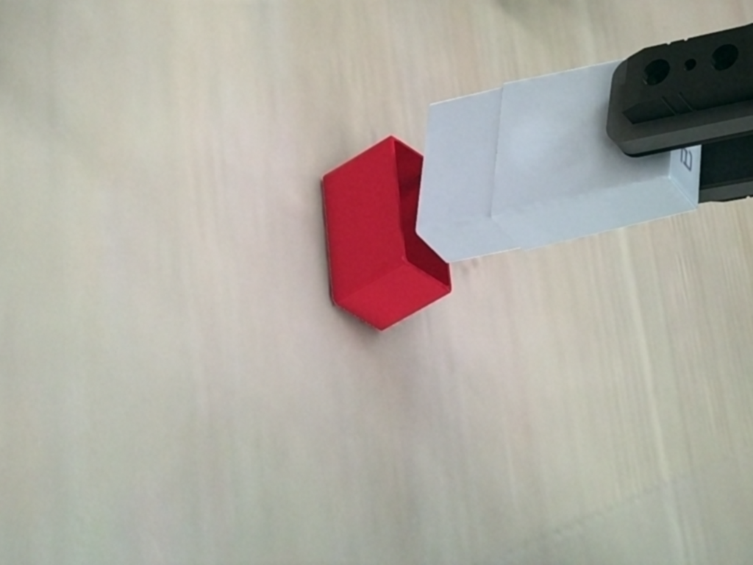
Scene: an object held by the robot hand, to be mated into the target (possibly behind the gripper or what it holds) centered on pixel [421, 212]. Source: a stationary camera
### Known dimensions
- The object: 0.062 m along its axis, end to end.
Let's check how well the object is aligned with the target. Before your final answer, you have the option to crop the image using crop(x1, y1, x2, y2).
crop(280, 0, 710, 430)
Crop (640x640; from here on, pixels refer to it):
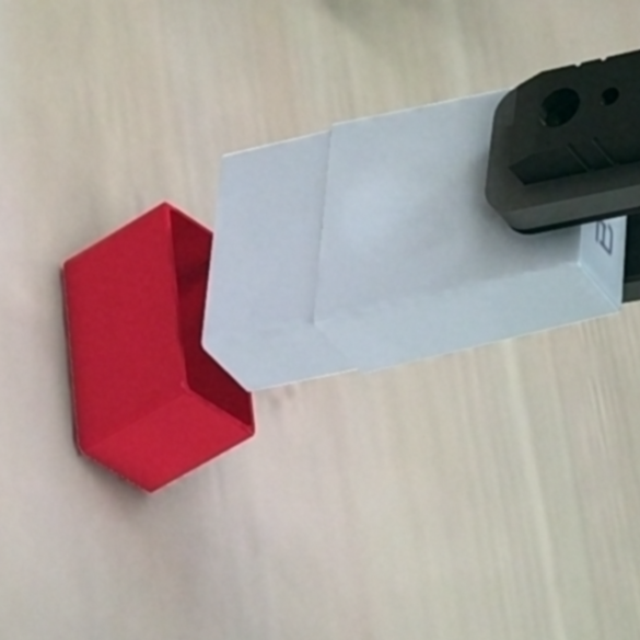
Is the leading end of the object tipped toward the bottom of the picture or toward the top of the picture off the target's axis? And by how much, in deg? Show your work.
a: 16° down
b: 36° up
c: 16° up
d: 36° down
Leading end at [235, 272]
30 mm back along its center line: [410, 234]
If it were straight, that would be at [389, 182]
The difference has a component of 54.9 px toward the bottom of the picture
At about 6.73 px/mm, that's 54.9 / 6.73 = 8.2 mm
Its tail end leans asin(8.2 / 30) = 16° that way, so its leading end points toward the top of the picture
Answer: c
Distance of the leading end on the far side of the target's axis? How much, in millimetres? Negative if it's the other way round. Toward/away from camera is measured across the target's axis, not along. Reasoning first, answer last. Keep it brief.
Leading end at [235, 272], target at [210, 316]
Gap along the axis ≈ 9.6 mm
Pushed straight in, it lands at [188, 300]
Its miss has a component of 11.1 px to the near side
Scale that way ≈ 3.1 px/mm
Offset = 11.1 / 3.1 = 3.6 mm
Answer: -3.6
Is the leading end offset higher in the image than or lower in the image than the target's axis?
higher
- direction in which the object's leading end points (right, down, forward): [-0.86, 0.17, 0.48]
